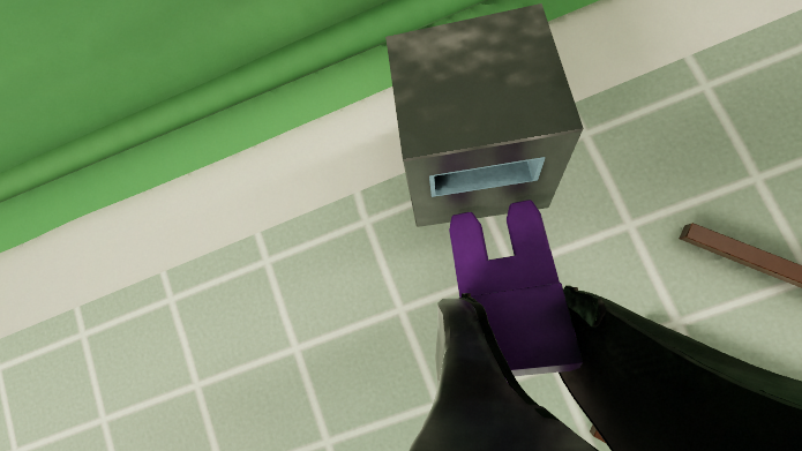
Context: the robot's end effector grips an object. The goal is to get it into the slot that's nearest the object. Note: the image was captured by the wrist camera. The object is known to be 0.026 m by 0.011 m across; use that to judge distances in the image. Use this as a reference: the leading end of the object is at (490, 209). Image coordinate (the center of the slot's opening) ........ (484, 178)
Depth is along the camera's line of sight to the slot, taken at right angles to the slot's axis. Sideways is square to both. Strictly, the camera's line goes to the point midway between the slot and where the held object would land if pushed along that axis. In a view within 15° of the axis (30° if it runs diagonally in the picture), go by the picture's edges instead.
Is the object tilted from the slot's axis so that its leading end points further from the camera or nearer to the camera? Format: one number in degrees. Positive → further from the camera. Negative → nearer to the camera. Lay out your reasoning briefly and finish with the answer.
If it were straight, the object would be seen about 67° from end-on
It's seen about 63° from end-on
Its rear end leans 67 - 63 = 4° nearer to the camera, so its leading end points further from the camera
=> 4

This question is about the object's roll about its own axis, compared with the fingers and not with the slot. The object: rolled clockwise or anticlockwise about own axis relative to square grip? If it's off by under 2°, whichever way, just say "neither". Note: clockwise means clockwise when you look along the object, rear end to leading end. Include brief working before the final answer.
Across its leading end, its midline runs from (450, 217) to (533, 200)
Square in the fingers, that would run from (451, 210) to (530, 207)
So it's rolled about 21° anticlockwise
=> Anticlockwise

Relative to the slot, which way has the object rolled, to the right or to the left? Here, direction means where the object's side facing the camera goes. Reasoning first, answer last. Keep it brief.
Across its leading end, its midline runs from (450, 217) to (533, 200)
Matched to the slot, that would run from (450, 214) to (532, 203)
So it's rolled about 8° to the left
=> Left

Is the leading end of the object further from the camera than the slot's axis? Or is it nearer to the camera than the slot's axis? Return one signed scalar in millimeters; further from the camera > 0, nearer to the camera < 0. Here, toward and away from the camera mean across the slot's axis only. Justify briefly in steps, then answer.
Leading end at (490, 209), slot at (484, 178)
Gap along the axis ≈ 2.1 mm
Pushed straight in, it lands at (489, 202)
Its miss has a component of 25.0 px further from the camera
Scale that way ≈ 1.5 px/mm
Offset = 25.0 / 1.5 = 16.7 mm
=> 16.7
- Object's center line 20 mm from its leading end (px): (504, 271)
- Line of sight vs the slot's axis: 63°
